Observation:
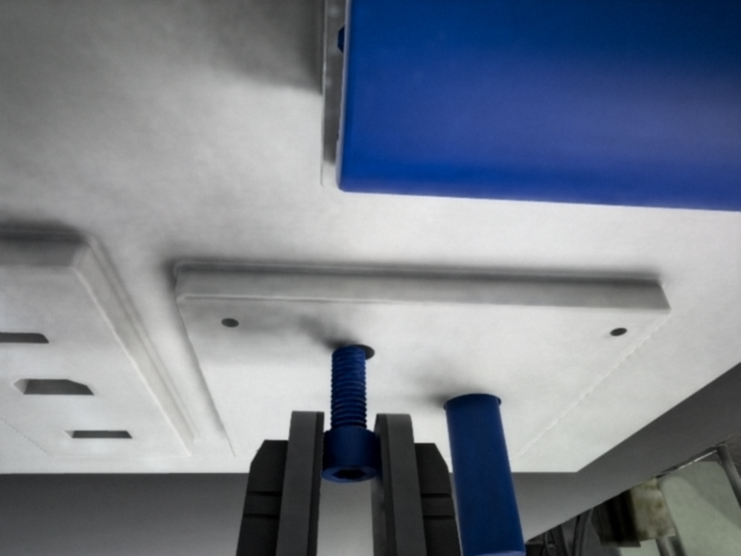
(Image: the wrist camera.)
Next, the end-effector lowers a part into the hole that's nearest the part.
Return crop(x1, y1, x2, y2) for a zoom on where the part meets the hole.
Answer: crop(260, 280, 450, 470)
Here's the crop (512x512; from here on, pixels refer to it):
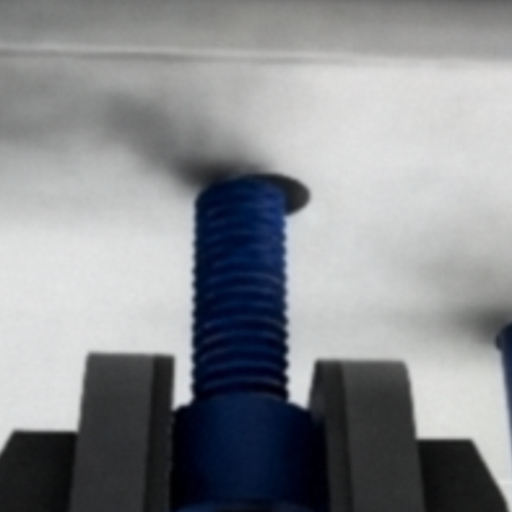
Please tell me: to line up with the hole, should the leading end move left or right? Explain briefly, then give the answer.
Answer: Leading end at [239, 199], hole at [260, 198]
Gap along the axis ≈ 1.6 mm
Pushed straight in, it lands at [239, 182]
Its miss has a component of 20.4 px left
Scale that way ≈ 11.01 px/mm
Offset = 20.4 / 11.01 = 1.9 mm
So: Right
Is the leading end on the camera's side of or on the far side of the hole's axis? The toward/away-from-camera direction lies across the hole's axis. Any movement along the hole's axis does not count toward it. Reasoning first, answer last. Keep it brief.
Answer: Leading end at [239, 199], hole at [260, 198]
Gap along the axis ≈ 1.6 mm
Pushed straight in, it lands at [239, 182]
Its miss has a component of 15.4 px towards the camera
Scale that way ≈ 5.19 px/mm
Offset = 15.4 / 5.19 = 3.0 mm
So: Camera's side
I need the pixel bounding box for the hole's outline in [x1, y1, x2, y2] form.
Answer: [211, 175, 308, 219]
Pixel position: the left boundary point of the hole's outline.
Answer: [211, 198]
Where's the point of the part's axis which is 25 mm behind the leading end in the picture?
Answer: [240, 482]
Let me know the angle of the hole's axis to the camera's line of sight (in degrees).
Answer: 62°
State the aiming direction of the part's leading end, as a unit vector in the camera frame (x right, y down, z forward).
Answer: [-0.03, -0.80, 0.59]
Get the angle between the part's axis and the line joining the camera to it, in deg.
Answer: 62°
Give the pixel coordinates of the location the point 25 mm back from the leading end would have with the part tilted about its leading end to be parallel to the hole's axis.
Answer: [240, 483]
